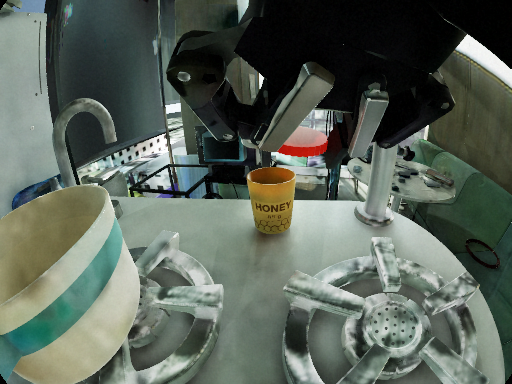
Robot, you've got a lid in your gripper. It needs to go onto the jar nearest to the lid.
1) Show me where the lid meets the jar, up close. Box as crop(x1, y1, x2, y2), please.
crop(210, 50, 400, 240)
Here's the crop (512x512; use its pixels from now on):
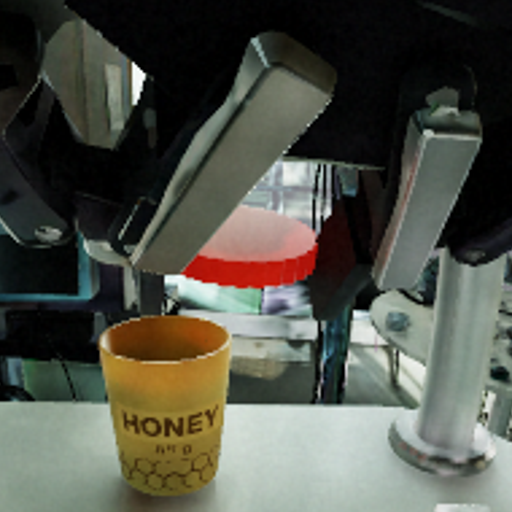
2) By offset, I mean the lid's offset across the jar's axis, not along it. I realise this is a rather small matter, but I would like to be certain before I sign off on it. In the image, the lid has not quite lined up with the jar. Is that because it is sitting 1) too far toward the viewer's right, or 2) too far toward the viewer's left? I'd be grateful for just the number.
1
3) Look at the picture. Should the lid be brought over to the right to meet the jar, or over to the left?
left
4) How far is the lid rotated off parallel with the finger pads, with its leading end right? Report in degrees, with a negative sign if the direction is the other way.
+1.5
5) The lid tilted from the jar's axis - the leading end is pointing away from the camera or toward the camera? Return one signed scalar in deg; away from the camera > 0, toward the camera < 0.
+9.7
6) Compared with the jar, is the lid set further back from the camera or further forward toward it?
Further forward
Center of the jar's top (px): (164, 336)
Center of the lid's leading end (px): (234, 253)
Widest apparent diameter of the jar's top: 136 px
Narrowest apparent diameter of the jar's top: 49 px
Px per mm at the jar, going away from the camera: 1.1
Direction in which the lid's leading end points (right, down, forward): [0.01, 0.81, 0.58]
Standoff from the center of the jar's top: 30.0 mm
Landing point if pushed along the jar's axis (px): (233, 344)
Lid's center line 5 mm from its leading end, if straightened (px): (234, 237)
